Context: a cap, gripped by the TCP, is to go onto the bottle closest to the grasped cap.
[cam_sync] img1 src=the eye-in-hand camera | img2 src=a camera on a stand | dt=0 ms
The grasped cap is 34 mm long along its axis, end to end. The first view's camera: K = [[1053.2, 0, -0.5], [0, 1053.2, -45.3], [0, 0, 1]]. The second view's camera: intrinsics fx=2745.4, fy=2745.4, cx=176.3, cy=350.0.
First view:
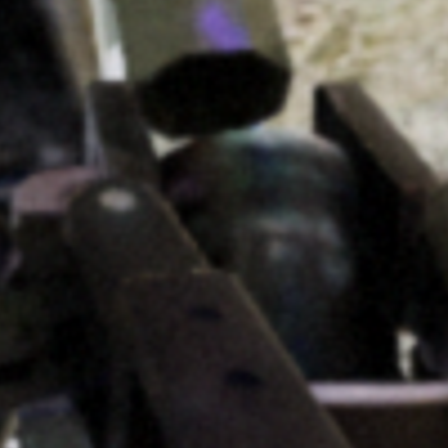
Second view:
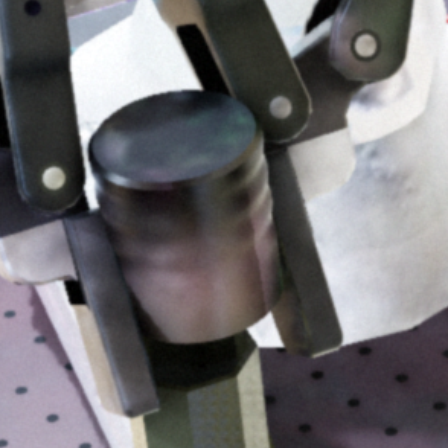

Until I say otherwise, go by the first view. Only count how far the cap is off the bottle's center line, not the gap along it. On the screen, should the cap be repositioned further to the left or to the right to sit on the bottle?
It should be repositioned further to the left.
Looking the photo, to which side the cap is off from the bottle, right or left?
Right
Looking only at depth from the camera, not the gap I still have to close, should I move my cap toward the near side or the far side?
Toward the near side.
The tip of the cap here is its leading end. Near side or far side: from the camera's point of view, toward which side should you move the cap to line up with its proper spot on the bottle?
Near side
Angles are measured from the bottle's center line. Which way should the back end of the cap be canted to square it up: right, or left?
It should be canted right.
